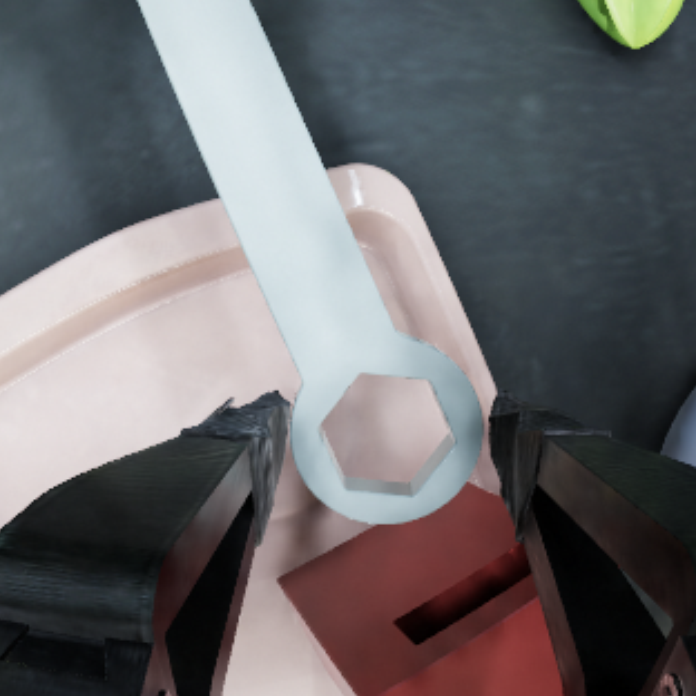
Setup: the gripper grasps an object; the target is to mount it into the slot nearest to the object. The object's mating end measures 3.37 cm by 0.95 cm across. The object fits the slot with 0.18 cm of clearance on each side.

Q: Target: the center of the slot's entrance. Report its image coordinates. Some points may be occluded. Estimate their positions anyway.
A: (477, 589)
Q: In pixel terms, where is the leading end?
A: (422, 508)
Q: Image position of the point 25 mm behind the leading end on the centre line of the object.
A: (373, 400)
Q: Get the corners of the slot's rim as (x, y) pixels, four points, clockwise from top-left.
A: (391, 621), (530, 536), (562, 552), (416, 646)
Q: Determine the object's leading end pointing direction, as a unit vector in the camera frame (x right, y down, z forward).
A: [0.41, 0.91, 0.03]
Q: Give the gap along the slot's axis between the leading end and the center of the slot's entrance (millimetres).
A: 23
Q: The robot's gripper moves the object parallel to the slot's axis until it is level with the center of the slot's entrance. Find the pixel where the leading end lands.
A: (460, 595)
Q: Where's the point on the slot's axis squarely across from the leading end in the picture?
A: (440, 501)
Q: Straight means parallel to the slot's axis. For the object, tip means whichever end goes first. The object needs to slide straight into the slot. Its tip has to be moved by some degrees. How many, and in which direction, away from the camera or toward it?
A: 3.3 degrees, away from the camera.
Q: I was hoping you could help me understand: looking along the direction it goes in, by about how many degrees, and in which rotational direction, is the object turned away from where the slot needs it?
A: 17.0° clockwise
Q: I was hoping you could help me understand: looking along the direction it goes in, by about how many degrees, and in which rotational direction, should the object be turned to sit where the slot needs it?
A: 17.0° counterclockwise
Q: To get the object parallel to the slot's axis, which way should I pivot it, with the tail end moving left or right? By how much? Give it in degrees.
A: 1.2 degrees right
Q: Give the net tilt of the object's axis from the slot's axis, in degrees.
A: 3.5
